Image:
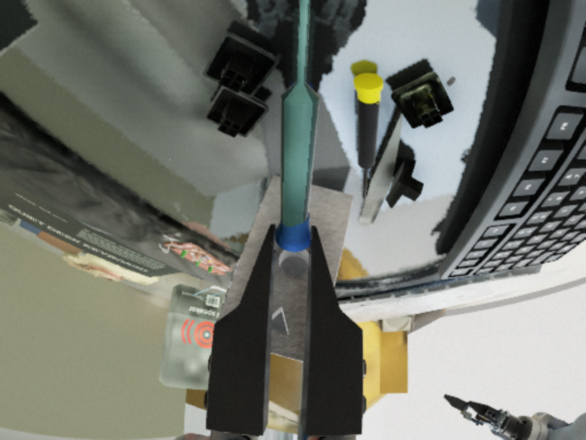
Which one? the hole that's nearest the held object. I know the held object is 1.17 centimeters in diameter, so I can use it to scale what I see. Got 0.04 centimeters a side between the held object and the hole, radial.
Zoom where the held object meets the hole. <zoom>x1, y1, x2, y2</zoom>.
<zoom>200, 100, 380, 280</zoom>
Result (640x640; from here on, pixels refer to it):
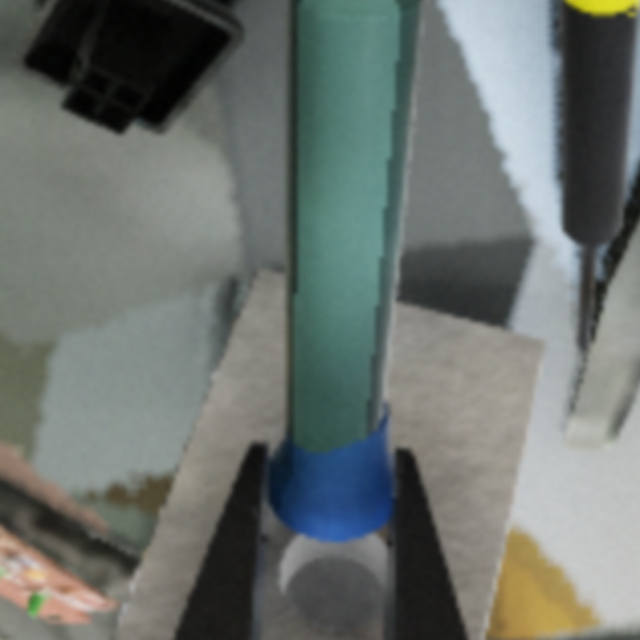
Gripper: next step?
Swing the held object's tail end 14° to the near side, pivoting on its leading end. Shift the held object 1.3 mm right and 0.9 mm to the near side. Then slide it straight in.
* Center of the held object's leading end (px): (332,494)
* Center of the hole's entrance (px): (338,574)
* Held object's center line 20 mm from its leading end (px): (341,327)
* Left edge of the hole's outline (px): (279,568)
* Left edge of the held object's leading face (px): (267,489)
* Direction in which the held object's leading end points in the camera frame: [-0.03, 0.67, 0.74]
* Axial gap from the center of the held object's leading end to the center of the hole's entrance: 18.4 mm
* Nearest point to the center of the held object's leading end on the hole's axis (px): (346,505)
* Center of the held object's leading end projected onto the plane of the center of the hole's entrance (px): (326,565)
